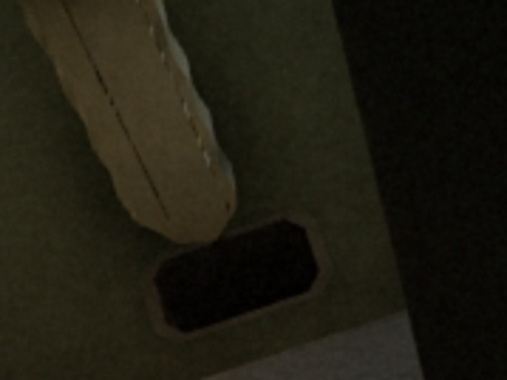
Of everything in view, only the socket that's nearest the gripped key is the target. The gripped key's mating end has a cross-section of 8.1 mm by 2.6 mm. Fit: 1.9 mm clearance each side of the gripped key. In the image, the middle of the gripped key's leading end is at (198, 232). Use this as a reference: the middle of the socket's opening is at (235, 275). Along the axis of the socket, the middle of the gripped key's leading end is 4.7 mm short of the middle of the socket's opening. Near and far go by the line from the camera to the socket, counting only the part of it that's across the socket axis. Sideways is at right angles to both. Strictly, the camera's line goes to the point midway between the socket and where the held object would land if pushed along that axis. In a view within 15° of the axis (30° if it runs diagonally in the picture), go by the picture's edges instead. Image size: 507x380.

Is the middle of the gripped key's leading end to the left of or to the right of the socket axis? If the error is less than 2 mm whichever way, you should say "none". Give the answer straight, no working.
none

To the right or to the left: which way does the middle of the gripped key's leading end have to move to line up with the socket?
right

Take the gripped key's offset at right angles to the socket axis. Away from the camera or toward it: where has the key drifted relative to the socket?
Away from it

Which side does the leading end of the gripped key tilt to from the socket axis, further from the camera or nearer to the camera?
nearer

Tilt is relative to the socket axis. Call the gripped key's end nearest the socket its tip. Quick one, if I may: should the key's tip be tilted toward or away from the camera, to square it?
Away

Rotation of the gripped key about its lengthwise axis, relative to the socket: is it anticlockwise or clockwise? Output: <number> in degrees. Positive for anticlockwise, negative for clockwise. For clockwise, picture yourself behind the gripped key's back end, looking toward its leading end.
-14

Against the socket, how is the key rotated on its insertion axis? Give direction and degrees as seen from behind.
Clockwise 14°
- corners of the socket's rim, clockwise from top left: (148, 265), (299, 213), (324, 286), (170, 339)
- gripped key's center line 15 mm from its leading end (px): (148, 124)
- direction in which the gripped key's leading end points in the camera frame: [0.24, 0.47, 0.85]
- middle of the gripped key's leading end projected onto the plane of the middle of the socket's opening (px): (211, 260)
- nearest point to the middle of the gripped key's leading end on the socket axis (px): (222, 247)
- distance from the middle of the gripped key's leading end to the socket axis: 2 mm
